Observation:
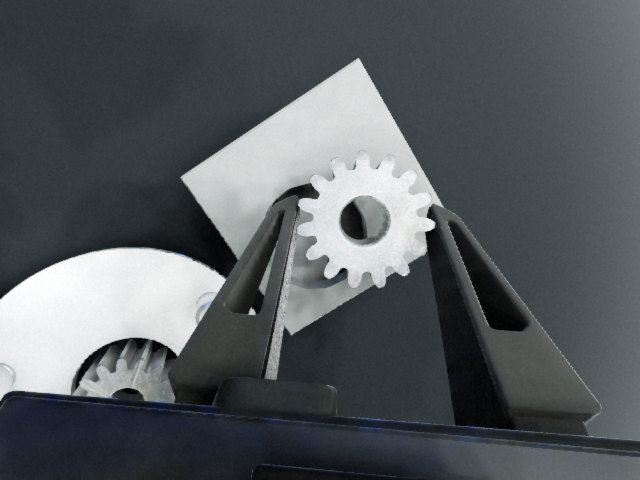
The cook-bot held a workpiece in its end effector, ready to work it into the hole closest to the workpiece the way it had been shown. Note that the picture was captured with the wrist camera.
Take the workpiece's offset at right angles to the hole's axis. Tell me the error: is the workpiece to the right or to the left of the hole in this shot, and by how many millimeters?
To the right, 17.1 millimeters
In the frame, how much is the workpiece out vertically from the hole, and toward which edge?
9.4 mm, toward the top edge
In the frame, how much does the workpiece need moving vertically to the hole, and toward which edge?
9.4 mm, toward the bottom edge
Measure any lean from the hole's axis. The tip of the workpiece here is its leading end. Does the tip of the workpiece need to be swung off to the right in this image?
No.
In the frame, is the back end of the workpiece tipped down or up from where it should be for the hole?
up
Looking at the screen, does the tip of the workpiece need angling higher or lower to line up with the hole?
Higher
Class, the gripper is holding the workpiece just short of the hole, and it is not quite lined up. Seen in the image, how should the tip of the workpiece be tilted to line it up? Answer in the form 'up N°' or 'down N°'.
up 6°
